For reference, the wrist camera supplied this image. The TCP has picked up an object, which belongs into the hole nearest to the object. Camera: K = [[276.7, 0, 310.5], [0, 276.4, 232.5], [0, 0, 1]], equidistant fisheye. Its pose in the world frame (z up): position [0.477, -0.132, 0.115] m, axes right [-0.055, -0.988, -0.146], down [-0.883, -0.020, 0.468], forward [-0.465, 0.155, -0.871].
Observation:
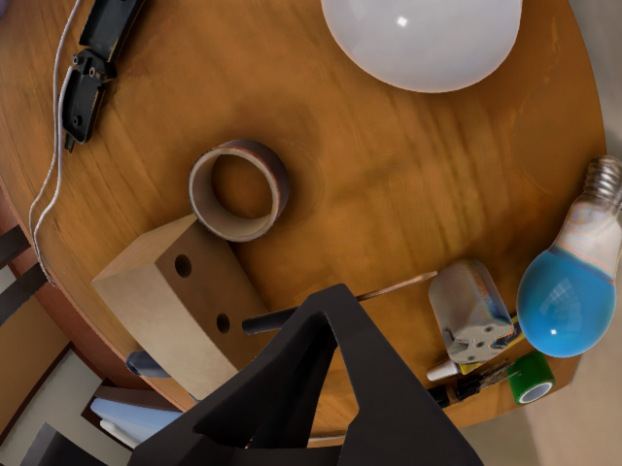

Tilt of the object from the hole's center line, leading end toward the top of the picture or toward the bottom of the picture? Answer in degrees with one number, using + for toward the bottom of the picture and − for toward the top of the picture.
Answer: 4.4

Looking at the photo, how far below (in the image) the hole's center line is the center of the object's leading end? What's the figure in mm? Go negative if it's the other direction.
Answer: 2.6

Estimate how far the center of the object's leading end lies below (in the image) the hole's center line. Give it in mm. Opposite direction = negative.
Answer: 2.6

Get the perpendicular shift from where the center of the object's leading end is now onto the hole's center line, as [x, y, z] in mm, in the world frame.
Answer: [0.6, 0.2, -3.1]

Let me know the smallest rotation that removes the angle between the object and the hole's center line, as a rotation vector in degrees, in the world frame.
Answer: [5, 2, -11]

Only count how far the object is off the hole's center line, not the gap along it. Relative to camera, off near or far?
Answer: Near

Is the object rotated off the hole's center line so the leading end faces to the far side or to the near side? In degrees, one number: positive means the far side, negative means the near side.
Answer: 11.6

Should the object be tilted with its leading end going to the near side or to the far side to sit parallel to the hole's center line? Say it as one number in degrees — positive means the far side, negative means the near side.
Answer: -11.6

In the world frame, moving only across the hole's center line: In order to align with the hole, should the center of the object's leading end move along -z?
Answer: Yes

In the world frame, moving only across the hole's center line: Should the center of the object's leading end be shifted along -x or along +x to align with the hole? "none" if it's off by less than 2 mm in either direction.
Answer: none
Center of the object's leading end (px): (246, 326)
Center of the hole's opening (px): (223, 323)
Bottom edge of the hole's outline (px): (224, 334)
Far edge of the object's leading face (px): (252, 325)
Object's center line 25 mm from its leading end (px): (292, 316)
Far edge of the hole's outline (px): (229, 322)
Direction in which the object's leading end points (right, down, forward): [-0.82, 0.35, 0.44]
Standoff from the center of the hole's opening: 14.1 mm
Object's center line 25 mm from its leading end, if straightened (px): (300, 320)
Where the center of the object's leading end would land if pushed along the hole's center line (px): (221, 329)
